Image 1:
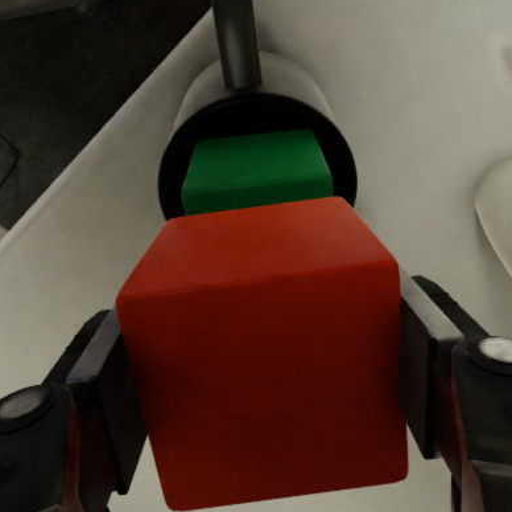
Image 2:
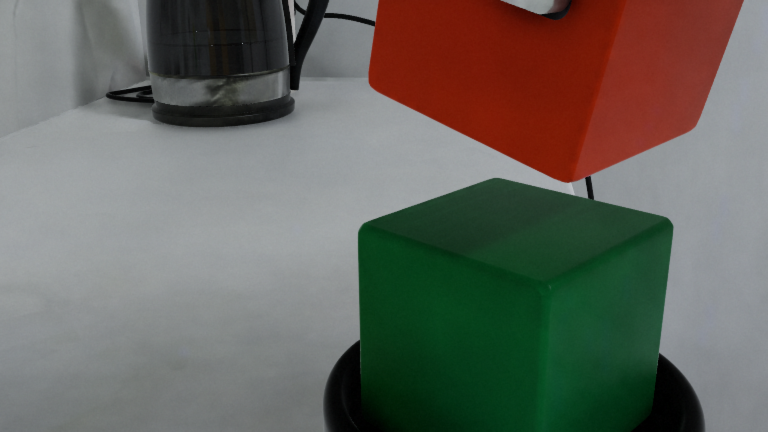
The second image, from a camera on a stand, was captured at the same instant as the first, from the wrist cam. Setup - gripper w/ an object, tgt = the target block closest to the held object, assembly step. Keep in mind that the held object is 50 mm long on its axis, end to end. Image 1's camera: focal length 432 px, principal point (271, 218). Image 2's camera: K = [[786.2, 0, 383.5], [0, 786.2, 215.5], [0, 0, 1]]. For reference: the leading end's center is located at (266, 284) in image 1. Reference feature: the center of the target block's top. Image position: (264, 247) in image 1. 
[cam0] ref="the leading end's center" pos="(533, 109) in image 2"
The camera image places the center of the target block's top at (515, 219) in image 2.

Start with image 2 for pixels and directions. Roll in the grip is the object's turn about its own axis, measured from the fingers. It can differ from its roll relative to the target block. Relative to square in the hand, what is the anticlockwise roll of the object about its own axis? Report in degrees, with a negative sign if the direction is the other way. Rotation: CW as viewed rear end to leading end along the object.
1
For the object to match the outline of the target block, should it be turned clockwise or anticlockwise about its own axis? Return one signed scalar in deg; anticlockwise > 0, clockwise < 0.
-1
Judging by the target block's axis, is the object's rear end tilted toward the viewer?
yes
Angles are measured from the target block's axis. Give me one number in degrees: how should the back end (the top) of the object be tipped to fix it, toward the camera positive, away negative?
-8°
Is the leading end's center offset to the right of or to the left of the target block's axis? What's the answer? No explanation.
right
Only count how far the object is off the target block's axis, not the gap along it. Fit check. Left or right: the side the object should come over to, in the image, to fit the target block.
Left
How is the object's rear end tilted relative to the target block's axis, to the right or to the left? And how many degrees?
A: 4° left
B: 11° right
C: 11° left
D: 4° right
B
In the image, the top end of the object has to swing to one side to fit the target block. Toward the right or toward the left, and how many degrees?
Toward the left, 11°
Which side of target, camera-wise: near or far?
Near.
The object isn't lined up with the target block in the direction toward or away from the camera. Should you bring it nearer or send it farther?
Farther
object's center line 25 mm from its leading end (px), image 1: (269, 329)
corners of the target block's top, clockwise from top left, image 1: (179, 192), (333, 175), (336, 294), (205, 308)
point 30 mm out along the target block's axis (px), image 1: (268, 305)
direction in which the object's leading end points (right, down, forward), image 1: [-0.04, -0.28, 0.96]
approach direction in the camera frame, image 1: [-0.05, -0.50, 0.87]
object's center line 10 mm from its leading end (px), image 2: (545, 62)
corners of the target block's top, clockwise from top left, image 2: (353, 222), (495, 174), (678, 217), (547, 287)
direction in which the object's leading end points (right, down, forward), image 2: [-0.14, 0.86, 0.49]
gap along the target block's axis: 24.6 mm
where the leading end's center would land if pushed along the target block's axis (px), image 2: (528, 223)
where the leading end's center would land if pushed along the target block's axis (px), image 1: (263, 239)
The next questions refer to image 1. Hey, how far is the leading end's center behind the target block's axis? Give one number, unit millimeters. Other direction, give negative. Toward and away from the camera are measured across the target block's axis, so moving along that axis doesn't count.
-3.2
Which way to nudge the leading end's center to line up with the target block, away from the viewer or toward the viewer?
away
